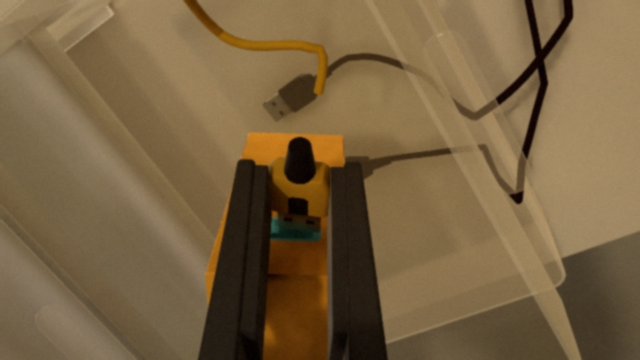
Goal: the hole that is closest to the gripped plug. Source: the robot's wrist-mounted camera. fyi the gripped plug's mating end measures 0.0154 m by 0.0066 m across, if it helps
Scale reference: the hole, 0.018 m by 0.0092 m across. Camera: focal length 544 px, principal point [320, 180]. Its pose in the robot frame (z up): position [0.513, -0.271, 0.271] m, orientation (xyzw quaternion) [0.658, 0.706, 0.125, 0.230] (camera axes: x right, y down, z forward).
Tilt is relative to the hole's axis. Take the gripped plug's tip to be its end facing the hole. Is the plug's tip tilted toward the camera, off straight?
No.
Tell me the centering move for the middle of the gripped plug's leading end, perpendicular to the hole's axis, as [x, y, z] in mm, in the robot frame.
[0.0, -5.4, -0.8]
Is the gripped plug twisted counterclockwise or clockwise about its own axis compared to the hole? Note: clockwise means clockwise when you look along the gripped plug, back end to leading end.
Clockwise
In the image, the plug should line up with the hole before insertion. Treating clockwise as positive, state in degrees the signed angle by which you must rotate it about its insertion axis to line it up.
-6°
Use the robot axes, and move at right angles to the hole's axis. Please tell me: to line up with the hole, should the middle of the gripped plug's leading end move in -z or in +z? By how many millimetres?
0.8 mm -z
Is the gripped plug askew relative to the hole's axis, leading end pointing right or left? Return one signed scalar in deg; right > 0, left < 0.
+1
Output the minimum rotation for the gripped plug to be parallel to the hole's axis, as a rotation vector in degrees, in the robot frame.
[0, -30, 5]
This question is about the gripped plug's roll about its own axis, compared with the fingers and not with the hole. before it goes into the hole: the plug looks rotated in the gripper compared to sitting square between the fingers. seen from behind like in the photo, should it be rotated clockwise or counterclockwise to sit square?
counterclockwise
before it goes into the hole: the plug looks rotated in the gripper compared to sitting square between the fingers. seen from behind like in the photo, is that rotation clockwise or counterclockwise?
clockwise
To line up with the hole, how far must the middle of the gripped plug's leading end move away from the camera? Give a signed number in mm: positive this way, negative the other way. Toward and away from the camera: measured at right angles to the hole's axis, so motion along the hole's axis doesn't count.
+1.9
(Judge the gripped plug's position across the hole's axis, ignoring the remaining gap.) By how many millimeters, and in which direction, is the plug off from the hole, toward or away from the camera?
1.9 mm toward the camera
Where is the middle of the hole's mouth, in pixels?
[282, 228]
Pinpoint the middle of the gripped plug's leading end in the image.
[300, 223]
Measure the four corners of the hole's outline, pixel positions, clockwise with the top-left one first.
[253, 218], [314, 220], [313, 239], [249, 237]
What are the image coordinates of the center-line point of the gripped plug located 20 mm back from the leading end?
[300, 188]
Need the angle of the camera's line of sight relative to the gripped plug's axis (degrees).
26
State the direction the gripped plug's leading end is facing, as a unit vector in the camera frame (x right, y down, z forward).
[-0.03, 0.50, 0.86]
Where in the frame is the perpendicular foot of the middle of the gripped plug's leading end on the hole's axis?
[282, 219]
